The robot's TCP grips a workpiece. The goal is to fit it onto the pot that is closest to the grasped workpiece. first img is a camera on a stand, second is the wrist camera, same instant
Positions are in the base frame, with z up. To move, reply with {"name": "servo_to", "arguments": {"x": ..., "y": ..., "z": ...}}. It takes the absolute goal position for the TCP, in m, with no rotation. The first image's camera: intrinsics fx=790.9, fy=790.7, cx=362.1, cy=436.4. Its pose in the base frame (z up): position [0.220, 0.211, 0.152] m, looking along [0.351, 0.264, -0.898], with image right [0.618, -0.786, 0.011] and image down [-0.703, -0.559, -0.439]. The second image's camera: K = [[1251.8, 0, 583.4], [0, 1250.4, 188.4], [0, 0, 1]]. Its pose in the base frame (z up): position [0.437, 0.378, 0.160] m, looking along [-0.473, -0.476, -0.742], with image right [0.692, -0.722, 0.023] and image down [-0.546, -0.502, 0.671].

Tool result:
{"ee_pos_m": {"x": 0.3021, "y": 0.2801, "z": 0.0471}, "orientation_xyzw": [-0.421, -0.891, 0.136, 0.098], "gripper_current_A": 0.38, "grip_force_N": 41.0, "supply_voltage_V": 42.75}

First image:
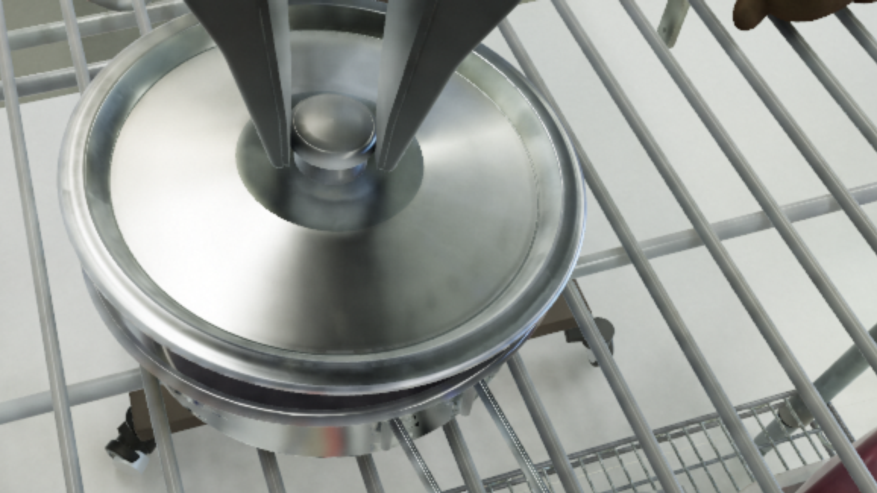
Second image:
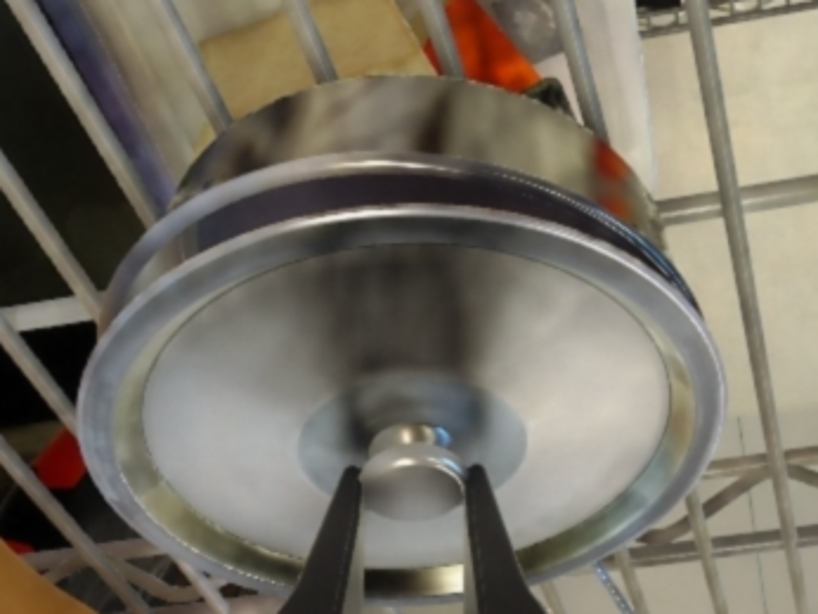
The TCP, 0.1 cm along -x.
{"name": "servo_to", "arguments": {"x": 0.3011, "y": 0.2801, "z": 0.0471}}
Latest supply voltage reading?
42.75 V
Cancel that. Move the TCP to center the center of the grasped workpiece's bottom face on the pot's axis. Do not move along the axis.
{"name": "servo_to", "arguments": {"x": 0.3011, "y": 0.2807, "z": 0.0471}}
